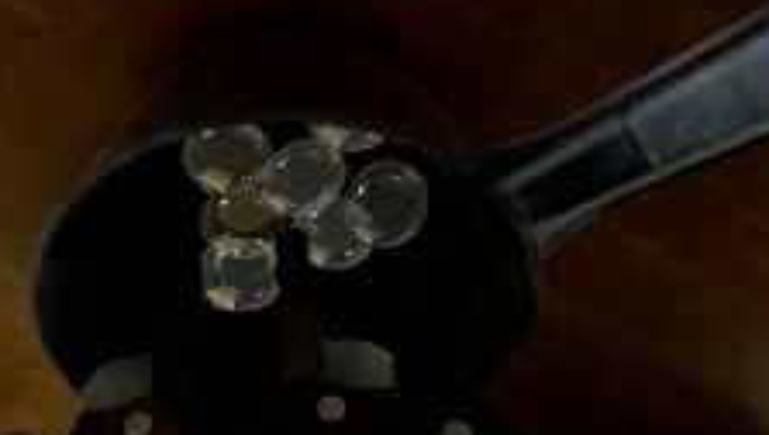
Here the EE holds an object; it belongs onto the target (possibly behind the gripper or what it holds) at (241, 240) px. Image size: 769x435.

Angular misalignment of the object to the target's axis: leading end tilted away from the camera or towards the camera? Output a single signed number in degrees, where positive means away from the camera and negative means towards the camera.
-2.3
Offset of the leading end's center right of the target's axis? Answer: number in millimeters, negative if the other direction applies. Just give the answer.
0
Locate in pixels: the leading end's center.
(240, 261)
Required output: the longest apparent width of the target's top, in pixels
53 px
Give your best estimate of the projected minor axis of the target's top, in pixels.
38 px
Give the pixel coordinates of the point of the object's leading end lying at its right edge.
(282, 261)
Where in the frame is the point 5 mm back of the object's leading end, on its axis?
(241, 280)
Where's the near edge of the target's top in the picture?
(242, 221)
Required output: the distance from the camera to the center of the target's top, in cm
18.6 cm
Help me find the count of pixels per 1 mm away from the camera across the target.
3.4
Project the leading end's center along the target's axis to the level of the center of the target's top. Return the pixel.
(242, 242)
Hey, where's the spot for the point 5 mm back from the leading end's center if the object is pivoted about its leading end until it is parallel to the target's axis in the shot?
(239, 279)
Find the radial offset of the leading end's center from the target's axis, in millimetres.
0 mm
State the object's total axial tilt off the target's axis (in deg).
4.7°
